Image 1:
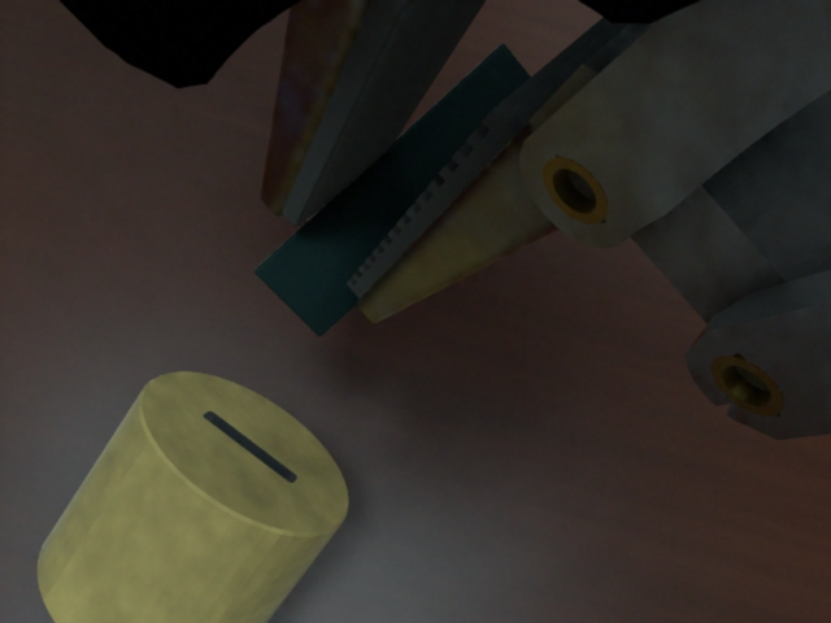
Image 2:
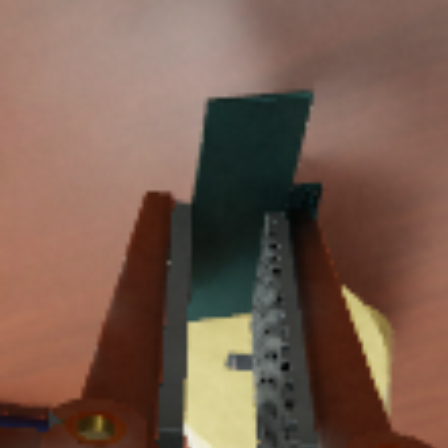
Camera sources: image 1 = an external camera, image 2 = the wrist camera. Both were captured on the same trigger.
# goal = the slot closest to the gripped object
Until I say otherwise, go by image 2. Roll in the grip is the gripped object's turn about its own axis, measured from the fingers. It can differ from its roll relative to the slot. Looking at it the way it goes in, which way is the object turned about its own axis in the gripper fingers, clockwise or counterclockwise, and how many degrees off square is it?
16° counterclockwise
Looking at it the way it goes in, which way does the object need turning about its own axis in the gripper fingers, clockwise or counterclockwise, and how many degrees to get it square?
16° clockwise
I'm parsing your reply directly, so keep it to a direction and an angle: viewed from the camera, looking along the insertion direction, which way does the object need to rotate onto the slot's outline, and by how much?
clockwise 18°
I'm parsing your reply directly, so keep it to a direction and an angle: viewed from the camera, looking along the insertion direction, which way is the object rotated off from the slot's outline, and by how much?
counterclockwise 18°
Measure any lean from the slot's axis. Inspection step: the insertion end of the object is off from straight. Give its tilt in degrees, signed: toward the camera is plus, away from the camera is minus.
6°
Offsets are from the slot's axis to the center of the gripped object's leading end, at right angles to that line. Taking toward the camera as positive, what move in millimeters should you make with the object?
-1.4 mm
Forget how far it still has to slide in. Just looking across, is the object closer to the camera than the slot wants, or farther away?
closer
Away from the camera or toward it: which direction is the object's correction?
Away from the camera.
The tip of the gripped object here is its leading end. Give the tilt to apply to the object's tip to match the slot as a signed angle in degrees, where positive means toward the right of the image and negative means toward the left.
+14°
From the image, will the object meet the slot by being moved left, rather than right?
No
